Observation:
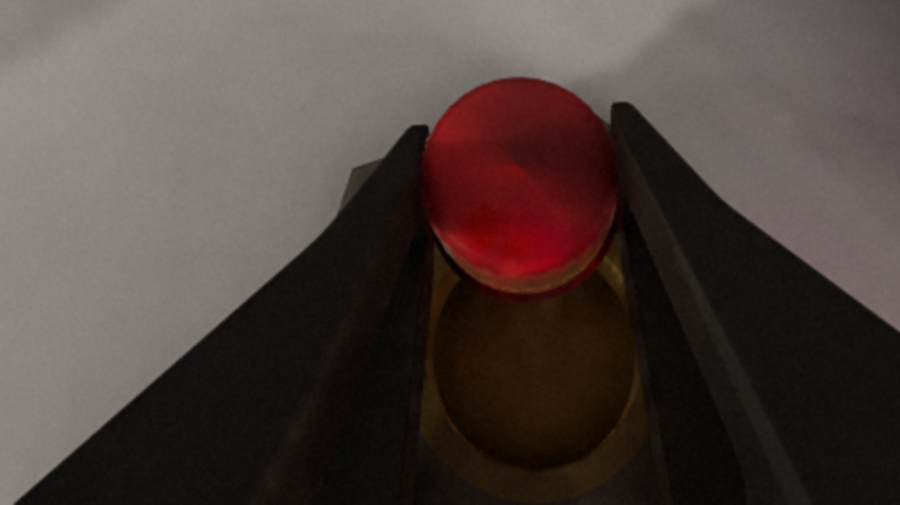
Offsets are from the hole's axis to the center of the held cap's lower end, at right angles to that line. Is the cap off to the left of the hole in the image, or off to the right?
It's off to the left.

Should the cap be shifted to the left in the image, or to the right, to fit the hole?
It should be shifted to the right.

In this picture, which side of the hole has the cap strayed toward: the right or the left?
It has strayed toward the left.

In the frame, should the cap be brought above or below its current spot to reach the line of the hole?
Below

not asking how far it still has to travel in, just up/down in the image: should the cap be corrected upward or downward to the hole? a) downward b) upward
a

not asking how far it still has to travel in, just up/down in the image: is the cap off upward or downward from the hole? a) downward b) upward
b

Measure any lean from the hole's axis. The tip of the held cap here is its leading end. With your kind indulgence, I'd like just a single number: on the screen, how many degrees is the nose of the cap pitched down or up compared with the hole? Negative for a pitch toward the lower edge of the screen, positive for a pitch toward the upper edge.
+7°
